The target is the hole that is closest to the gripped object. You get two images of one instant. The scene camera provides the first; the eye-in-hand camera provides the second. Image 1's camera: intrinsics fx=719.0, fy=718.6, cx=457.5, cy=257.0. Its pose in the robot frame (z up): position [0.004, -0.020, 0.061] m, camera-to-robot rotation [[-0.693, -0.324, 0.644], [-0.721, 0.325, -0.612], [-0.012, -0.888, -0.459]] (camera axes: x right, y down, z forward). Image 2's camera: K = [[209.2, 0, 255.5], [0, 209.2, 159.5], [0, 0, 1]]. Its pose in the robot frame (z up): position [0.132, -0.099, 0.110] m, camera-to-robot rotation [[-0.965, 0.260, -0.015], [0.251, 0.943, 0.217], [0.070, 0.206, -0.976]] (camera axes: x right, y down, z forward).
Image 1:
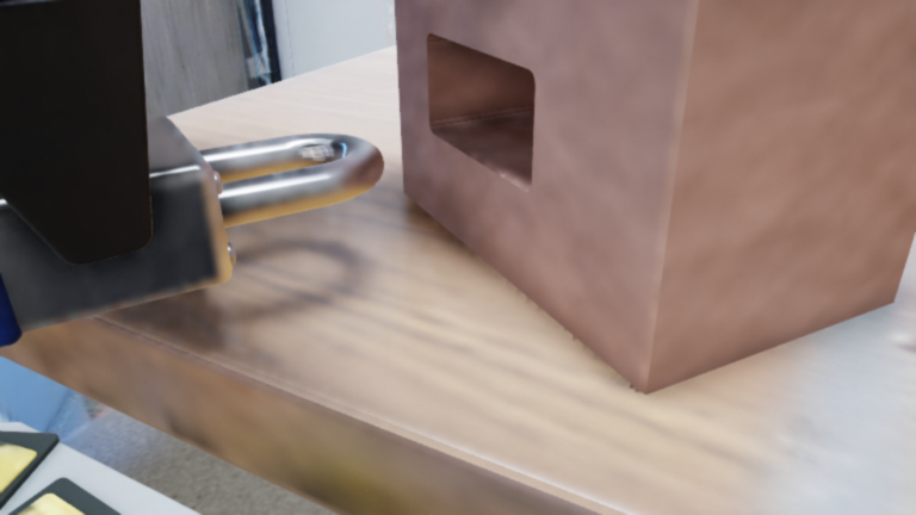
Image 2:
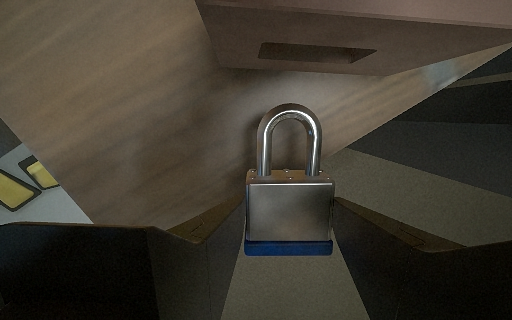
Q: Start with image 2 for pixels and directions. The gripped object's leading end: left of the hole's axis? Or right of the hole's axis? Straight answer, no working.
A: left
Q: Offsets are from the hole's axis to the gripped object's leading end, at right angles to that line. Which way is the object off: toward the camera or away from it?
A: Away from the camera, 6.5 mm.
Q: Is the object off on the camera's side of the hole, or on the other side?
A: the other side
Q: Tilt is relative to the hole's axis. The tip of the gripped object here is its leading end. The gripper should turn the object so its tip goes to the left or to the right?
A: So the tip goes to the right.
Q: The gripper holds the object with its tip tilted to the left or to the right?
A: The tip is tilted to the left.
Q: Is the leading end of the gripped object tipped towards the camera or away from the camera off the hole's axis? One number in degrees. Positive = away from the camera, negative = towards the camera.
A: -1
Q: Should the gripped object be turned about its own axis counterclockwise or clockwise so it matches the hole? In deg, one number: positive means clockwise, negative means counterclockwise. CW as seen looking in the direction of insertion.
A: 4
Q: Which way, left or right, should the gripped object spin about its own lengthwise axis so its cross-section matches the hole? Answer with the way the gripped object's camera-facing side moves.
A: right
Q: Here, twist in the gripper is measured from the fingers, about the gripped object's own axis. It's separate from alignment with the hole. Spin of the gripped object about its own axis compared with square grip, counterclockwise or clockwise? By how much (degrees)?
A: 4 degrees clockwise
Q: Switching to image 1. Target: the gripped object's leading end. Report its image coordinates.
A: (377,154)
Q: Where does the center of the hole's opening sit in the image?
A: (474,106)
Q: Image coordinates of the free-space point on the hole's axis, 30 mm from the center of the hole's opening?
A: (321,129)
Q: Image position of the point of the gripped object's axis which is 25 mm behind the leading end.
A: (246,179)
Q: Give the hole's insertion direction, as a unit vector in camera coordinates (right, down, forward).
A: [0.89, -0.22, 0.40]
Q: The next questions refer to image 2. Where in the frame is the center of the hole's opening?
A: (312,54)
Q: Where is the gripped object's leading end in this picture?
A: (290,102)
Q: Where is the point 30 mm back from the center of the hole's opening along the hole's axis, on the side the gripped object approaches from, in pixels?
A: (305,131)
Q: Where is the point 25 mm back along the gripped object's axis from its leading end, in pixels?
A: (288,157)
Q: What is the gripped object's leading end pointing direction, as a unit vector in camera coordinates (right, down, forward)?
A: [0.00, -0.98, -0.21]
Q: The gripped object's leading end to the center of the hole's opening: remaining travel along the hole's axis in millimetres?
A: 18.1 mm
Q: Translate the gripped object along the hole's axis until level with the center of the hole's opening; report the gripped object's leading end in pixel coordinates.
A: (293,59)
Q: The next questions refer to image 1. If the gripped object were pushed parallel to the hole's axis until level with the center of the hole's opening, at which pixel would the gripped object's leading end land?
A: (461,140)
